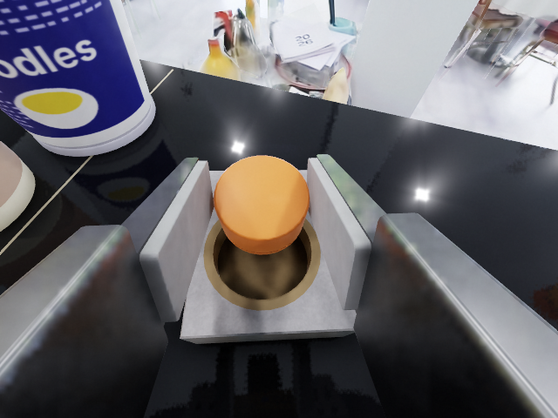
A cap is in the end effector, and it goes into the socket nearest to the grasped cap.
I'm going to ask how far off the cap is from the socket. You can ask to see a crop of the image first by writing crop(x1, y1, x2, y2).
crop(150, 150, 400, 400)
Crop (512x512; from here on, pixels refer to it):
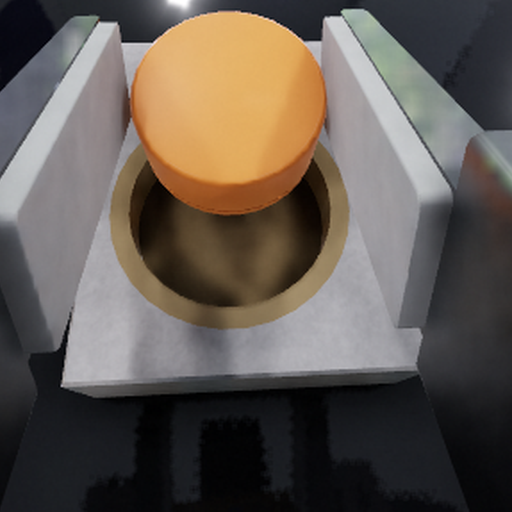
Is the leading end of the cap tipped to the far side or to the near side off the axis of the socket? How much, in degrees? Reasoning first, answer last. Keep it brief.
If it were straight, the cap would be seen about 31° from end-on
It's seen about 22° from end-on
Its back end leans 31 - 22 = 9° to the near side, so its leading end points to the far side
Answer: Far side, 9 degrees
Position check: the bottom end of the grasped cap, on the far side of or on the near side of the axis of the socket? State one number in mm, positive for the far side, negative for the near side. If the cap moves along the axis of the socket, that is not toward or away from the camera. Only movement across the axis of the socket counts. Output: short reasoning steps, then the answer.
Leading end at (230, 132), socket at (231, 203)
Gap along the axis ≈ 4.6 mm
Pushed straight in, it lands at (231, 143)
Its miss has a component of 59.2 px to the far side
Scale that way ≈ 4.67 px/mm
Offset = 59.2 / 4.67 = 12.7 mm
Answer: 12.7
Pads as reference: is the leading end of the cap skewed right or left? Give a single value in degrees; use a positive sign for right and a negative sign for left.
0
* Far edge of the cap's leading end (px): (229, 58)
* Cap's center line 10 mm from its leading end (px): (230, 110)
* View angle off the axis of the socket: 23 degrees
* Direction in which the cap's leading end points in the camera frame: [-0.05, 0.40, 0.92]
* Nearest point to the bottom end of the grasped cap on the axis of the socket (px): (230, 193)
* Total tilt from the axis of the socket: 8 degrees
